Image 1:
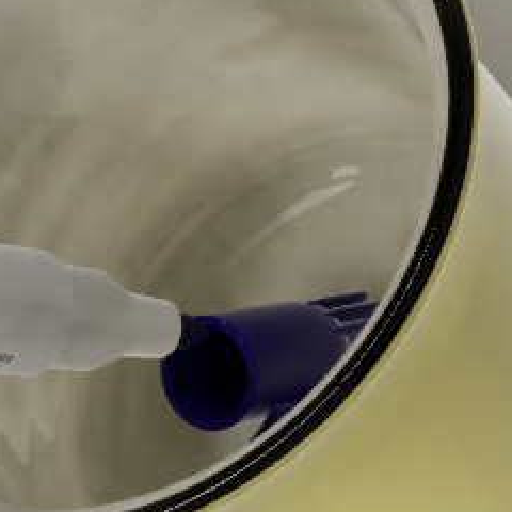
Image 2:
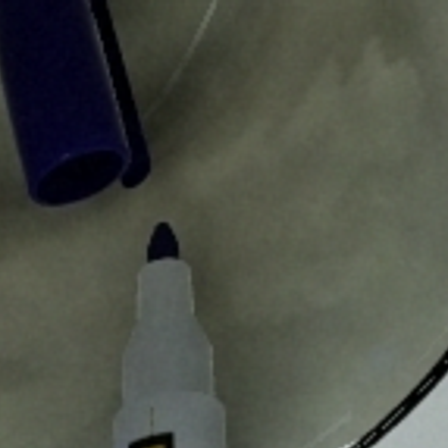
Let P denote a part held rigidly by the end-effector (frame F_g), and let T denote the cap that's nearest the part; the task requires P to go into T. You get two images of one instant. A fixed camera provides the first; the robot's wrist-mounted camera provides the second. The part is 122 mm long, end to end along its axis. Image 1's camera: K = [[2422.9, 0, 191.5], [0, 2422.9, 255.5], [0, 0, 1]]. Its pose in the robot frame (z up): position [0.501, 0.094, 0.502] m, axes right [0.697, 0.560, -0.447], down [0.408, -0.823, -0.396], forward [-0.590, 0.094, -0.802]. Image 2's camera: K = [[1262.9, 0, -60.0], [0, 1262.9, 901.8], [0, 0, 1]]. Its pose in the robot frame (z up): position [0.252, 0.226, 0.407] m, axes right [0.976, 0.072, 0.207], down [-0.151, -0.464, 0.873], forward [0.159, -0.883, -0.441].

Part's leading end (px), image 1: [205, 334]
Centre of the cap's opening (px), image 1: [206, 373]
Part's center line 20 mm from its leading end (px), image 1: [86, 319]
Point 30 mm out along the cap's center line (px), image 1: [68, 405]
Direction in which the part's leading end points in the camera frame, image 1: [0.72, 0.11, 0.68]
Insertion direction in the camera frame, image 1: [0.57, -0.09, 0.81]
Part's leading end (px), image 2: [162, 223]
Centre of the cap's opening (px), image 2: [79, 177]
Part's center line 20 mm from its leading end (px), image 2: [166, 358]
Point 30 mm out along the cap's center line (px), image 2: [131, 377]
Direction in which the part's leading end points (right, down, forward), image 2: [-0.02, -1.00, 0.09]
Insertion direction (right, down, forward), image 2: [-0.26, -0.96, -0.05]
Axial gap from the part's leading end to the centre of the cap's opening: 13 mm
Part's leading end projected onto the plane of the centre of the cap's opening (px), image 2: [138, 129]
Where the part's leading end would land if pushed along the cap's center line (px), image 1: [263, 322]

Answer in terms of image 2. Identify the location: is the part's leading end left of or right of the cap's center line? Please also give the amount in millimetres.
10 mm right

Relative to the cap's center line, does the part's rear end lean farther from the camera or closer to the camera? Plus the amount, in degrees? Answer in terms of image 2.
12 deg closer

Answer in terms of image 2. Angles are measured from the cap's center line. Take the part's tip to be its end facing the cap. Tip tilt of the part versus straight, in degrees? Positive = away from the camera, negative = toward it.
+12°

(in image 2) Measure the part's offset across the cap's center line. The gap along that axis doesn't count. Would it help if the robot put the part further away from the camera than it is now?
Yes
